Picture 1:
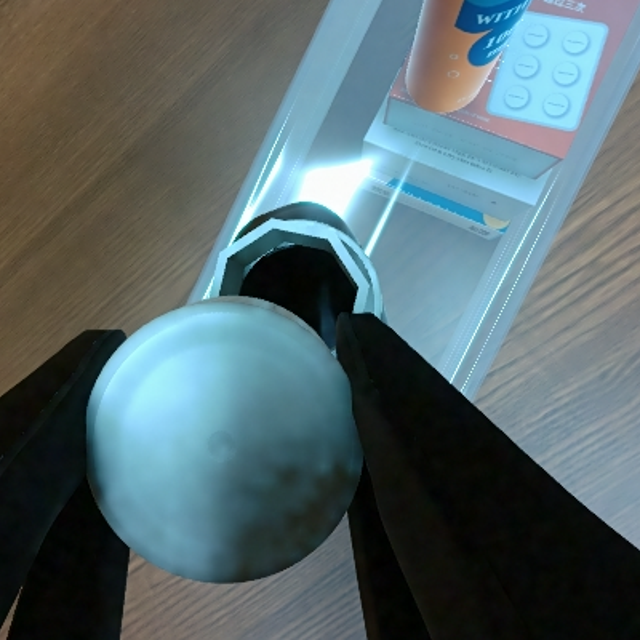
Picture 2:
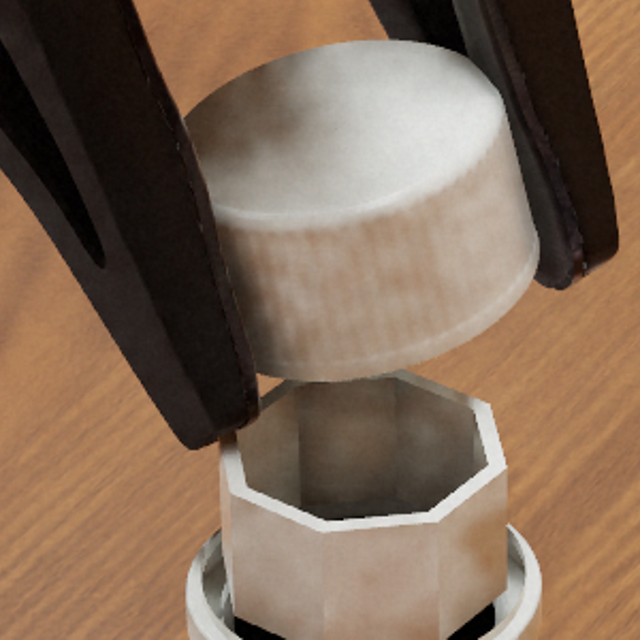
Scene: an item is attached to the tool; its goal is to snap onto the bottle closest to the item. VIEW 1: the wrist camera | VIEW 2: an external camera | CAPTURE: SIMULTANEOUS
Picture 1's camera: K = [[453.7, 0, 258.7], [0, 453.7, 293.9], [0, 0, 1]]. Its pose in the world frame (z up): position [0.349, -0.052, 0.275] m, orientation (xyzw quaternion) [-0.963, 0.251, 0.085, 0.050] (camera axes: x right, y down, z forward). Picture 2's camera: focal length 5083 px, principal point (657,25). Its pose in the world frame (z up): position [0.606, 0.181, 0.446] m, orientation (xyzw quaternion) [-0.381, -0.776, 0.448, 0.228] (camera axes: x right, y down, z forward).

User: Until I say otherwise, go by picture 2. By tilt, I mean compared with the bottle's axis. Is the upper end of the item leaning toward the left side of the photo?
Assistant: Yes

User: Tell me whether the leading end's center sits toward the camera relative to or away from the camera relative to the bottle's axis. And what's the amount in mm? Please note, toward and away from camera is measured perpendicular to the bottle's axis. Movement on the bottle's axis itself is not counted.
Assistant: 15.8 mm away

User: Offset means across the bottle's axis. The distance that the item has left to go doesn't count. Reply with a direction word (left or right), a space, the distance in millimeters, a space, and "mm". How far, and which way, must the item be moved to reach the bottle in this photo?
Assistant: left 0.7 mm

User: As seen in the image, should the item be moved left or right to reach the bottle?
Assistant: Left
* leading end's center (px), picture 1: (233,406)
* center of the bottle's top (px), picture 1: (284,299)
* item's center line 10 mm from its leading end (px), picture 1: (226,429)
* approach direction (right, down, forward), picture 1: [0.19, 0.05, 0.98]
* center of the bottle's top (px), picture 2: (361,447)
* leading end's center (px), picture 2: (367,280)
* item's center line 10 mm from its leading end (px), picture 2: (343,181)
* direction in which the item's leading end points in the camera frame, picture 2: [0.17, 0.85, 0.50]
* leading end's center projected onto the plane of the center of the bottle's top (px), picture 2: (368,342)
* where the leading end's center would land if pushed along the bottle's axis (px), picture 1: (243,398)

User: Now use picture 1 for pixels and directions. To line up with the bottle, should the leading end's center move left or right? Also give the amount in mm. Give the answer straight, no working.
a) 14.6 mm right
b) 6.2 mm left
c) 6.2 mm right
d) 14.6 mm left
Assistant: c

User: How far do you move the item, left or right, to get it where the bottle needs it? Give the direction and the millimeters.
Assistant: 6.2 mm right
